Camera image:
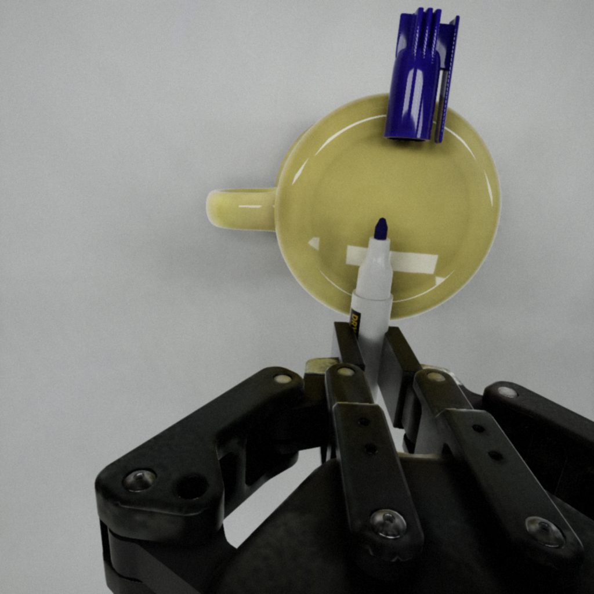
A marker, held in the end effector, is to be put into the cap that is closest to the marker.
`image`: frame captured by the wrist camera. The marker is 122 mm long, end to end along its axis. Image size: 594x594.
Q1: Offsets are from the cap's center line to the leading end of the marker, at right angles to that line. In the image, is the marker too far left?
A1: Yes
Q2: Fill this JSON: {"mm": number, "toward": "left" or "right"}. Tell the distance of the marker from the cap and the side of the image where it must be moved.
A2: {"mm": 4.3, "toward": "right"}
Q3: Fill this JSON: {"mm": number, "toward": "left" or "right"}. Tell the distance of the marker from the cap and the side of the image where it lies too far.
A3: {"mm": 4.3, "toward": "left"}
